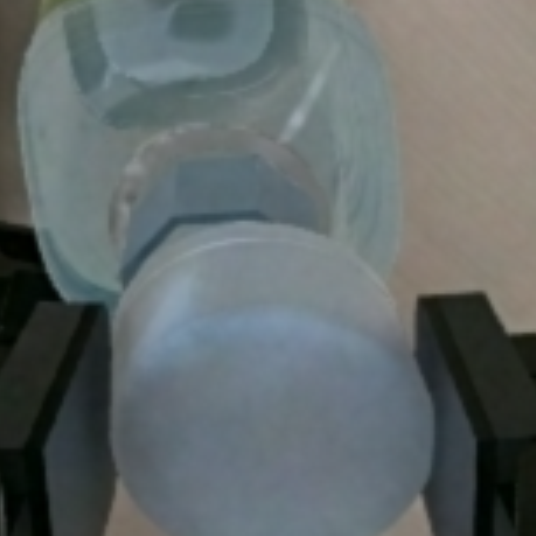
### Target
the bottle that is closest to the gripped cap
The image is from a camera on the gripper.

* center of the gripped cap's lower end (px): (257, 350)
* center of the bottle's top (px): (223, 301)
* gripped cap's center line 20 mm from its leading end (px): (256, 455)
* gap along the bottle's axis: 23 mm
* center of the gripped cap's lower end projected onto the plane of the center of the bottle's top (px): (256, 253)
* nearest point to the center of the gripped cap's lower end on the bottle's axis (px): (220, 402)
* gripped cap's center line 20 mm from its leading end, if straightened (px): (258, 460)

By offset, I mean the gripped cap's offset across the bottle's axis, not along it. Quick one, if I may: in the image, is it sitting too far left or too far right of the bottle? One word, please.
right

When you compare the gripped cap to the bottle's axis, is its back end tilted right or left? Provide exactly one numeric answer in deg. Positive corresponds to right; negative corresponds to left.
-1

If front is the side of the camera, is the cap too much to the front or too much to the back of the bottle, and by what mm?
Too much to the front, 7 mm.

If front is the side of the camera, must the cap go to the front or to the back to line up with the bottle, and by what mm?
To the back, 7 mm.
